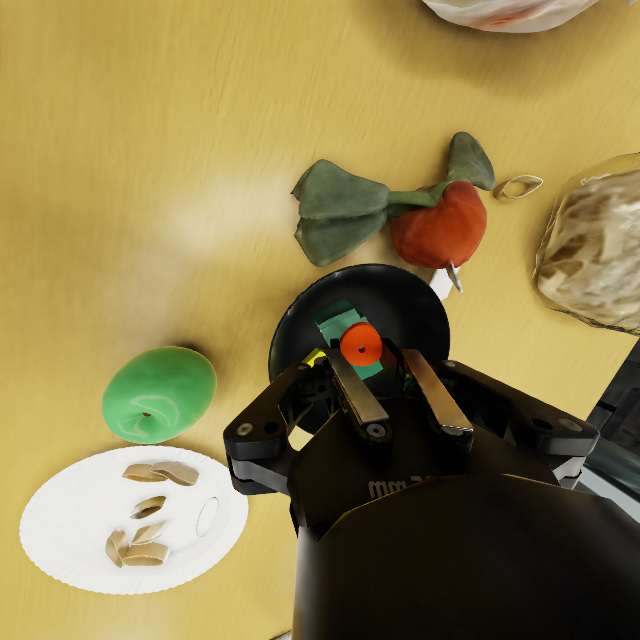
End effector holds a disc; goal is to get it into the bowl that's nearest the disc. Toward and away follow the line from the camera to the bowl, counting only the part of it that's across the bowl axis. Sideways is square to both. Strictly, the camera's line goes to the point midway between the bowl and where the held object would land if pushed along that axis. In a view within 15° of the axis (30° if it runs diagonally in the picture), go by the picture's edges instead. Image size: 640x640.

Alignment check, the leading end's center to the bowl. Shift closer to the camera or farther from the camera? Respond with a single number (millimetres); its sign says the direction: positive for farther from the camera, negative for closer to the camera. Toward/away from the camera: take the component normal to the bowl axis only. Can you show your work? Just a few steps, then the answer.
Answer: Leading end at (359, 342), bowl at (366, 362)
Gap along the axis ≈ 5.3 mm
Pushed straight in, it lands at (356, 339)
Its miss has a component of 23.2 px closer to the camera
Scale that way ≈ 0.99 px/mm
Offset = 23.2 / 0.99 = 23.4 mm
So: 23.4
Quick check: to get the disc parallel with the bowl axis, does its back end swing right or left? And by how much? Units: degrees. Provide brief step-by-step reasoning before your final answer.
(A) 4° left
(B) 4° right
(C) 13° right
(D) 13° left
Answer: Leading end at (359, 342)
10 mm back along its center line: (361, 348)
If it were straight, that would be at (364, 346)
The difference has a component of 2.8 px left
At about 1.28 px/mm, that's 2.8 / 1.28 = 2.2 mm
Its back end leans asin(2.2 / 10) = 13° that way, so its leading end points right
So: C
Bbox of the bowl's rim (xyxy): [270, 266, 447, 440]
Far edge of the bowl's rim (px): (415, 412)
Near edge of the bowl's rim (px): (300, 296)
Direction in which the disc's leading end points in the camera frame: [-0.01, -0.37, 0.93]
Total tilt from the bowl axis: 13°
